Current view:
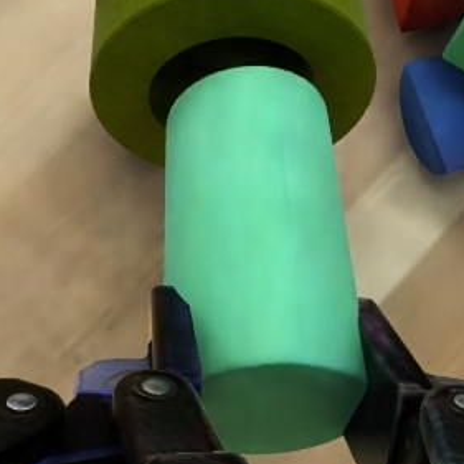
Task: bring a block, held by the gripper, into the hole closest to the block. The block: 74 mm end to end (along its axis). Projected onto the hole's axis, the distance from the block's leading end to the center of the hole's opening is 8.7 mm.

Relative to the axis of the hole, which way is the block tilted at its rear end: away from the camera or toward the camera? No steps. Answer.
Toward

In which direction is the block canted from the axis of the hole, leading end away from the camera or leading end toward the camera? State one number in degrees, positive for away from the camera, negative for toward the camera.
6

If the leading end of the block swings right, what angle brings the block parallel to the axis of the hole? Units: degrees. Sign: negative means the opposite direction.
1

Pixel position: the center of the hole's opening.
(231, 95)

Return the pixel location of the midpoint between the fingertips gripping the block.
(257, 335)

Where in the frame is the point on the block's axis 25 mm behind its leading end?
(252, 204)

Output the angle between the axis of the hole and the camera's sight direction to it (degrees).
48

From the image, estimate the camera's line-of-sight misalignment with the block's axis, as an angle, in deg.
45

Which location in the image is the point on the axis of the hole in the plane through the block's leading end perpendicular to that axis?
(232, 123)

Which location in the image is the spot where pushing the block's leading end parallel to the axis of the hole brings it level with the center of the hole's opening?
(243, 94)
